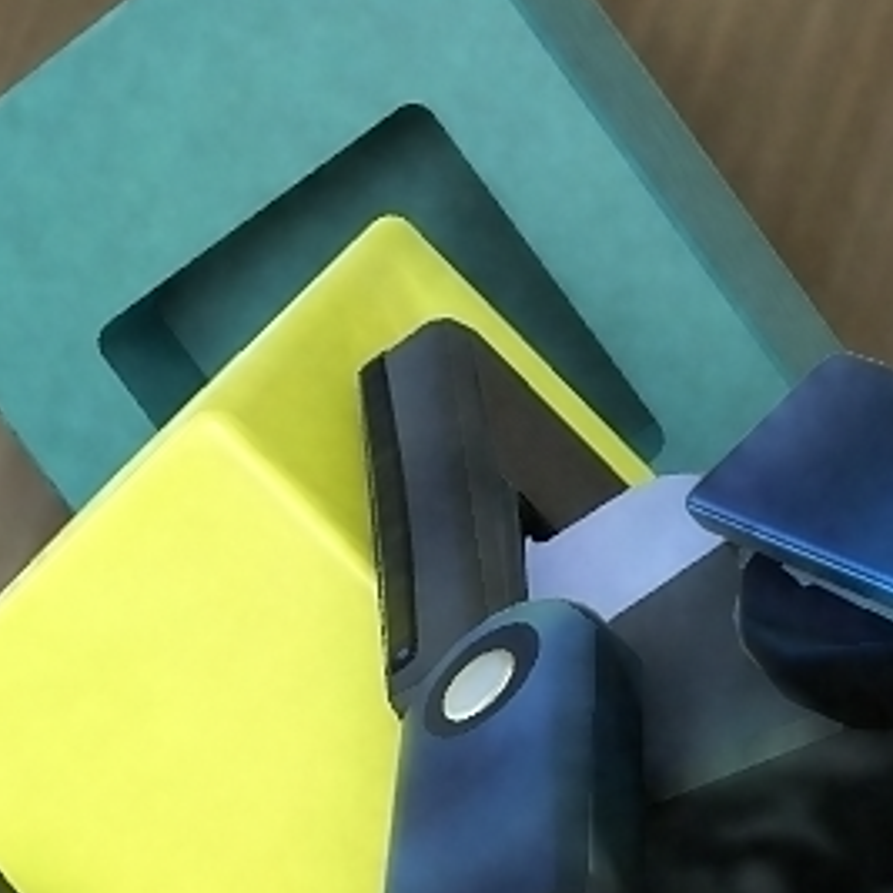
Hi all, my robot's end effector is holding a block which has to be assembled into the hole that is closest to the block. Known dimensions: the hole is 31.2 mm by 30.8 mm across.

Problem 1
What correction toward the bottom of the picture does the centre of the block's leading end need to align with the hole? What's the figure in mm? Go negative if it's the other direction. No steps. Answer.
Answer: -5
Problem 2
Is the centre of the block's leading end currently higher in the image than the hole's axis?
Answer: no
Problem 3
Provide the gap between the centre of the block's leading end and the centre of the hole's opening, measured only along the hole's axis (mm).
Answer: 11
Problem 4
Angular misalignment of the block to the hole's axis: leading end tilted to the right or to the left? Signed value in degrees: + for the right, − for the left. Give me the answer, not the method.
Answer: -0.3
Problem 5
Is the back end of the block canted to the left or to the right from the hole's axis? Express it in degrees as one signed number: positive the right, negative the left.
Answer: 0.3
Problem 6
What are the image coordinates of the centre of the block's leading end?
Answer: (394, 498)
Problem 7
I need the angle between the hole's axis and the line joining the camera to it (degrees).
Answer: 16.0
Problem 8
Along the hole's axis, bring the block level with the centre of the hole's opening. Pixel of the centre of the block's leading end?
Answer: (420, 461)
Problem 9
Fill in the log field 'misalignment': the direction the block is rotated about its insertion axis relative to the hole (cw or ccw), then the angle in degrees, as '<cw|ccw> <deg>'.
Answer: ccw 8.2
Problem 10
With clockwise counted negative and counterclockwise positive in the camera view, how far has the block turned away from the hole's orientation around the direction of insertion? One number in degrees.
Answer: +8.2°
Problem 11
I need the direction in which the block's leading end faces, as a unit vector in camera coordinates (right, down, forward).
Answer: [0.22, -0.27, 0.94]
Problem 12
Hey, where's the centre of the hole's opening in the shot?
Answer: (376, 390)
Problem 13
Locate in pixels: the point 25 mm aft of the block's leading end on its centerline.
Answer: (329, 601)
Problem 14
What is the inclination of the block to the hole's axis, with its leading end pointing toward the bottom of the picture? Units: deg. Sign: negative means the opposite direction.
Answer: -1.0
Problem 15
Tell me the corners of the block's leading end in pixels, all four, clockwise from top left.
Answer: (106, 483), (393, 203), (694, 513), (396, 778)
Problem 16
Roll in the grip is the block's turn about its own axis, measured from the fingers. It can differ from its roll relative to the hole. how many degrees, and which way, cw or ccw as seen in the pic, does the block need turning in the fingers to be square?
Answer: 6.5° cw
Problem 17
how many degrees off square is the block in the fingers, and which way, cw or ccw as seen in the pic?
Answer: 6.5° ccw
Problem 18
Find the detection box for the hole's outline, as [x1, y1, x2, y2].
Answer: [88, 93, 674, 672]
